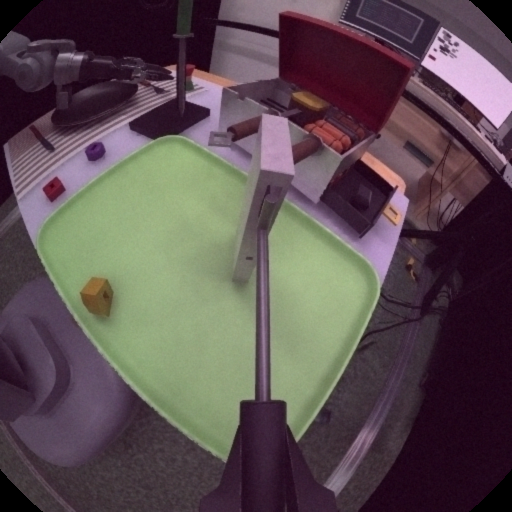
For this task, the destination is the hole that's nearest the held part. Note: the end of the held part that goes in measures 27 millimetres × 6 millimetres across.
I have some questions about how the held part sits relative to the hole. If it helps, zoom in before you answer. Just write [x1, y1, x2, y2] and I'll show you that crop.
[110, 140, 420, 450]
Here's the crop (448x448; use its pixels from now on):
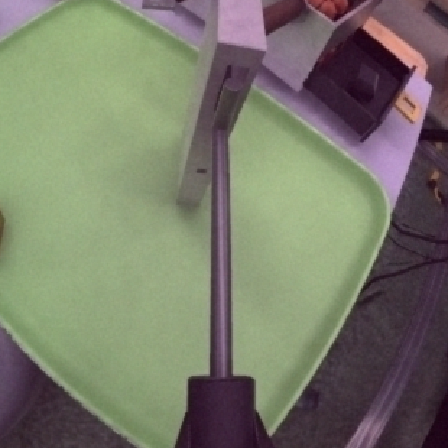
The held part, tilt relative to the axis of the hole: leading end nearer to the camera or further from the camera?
Further
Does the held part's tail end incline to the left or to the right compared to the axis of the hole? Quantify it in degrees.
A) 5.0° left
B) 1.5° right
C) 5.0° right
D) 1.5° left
B
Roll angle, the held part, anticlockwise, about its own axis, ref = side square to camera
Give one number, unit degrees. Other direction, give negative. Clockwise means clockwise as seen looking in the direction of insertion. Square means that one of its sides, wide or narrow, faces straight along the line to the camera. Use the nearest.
-12.5
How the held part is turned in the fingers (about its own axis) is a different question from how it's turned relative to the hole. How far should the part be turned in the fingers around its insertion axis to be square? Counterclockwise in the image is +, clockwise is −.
6.2°
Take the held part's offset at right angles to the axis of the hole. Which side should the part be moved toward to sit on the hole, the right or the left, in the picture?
right
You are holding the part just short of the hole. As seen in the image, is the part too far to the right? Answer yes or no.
No
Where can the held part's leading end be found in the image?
x=225, y=104
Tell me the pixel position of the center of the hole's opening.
x=229, y=92
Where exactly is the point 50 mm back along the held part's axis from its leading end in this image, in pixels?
x=227, y=235
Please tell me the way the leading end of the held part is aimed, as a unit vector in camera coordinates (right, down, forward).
[0.01, -0.85, 0.53]
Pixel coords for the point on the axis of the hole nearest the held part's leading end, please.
x=229, y=104
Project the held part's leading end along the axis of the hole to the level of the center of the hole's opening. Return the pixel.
x=225, y=92
